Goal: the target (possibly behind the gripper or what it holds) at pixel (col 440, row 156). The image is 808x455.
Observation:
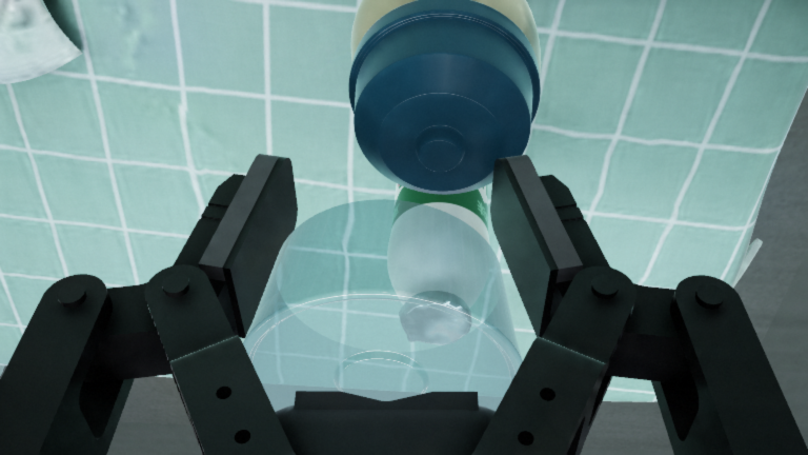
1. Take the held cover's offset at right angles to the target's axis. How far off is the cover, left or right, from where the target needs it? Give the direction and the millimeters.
9.3 mm left
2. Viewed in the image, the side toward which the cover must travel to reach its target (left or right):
Right
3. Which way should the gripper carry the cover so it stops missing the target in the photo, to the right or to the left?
It should carry it to the right.
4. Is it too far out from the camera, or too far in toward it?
Too far out from the camera, 7.8 mm.
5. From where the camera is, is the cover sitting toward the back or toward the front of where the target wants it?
back
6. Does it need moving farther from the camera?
No.
